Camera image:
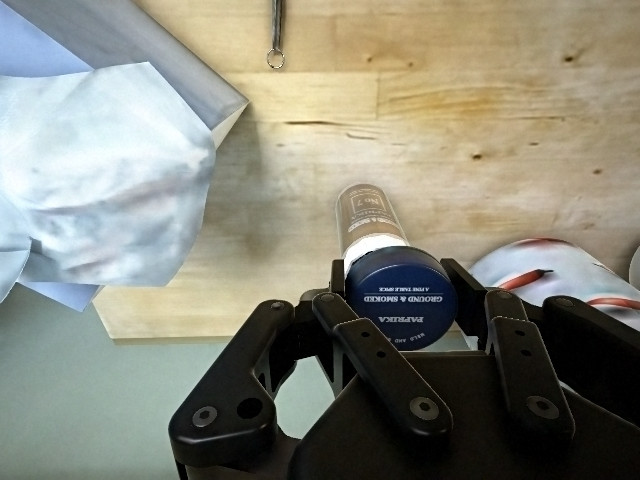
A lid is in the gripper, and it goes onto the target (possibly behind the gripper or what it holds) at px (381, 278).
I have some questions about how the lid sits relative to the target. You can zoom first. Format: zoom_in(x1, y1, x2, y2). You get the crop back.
zoom_in(270, 90, 520, 340)
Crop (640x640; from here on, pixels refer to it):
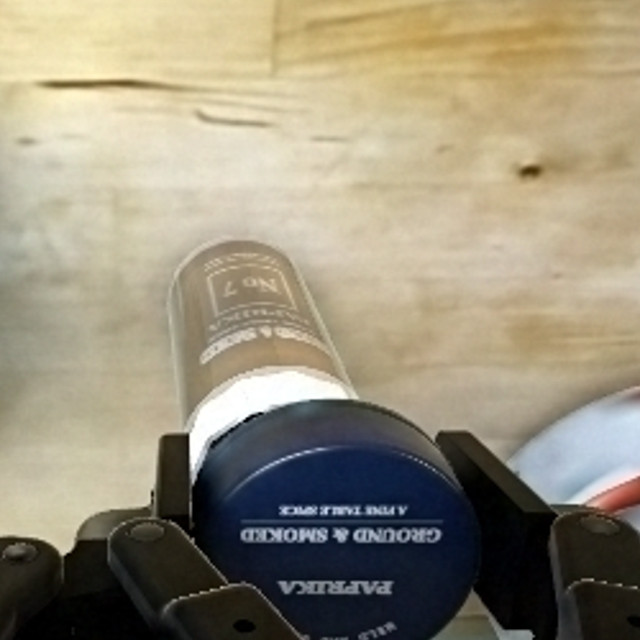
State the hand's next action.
Swing the lid's rear end 7° away from the camera, pivoting on its leading end. Move the lid 4.6 mm left and 13.2 mm away from the camera. Then slide it straight on.
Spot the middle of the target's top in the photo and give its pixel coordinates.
(286, 482)
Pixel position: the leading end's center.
(320, 517)
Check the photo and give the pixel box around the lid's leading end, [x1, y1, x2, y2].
[187, 398, 456, 621]
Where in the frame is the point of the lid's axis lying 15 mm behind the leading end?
(335, 565)
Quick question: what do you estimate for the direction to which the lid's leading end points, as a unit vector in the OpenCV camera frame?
[0.03, -0.42, 0.91]
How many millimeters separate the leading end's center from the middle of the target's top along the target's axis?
29.0 mm
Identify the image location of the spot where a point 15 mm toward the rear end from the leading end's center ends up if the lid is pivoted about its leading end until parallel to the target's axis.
(338, 572)
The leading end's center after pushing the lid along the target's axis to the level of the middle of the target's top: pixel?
(291, 433)
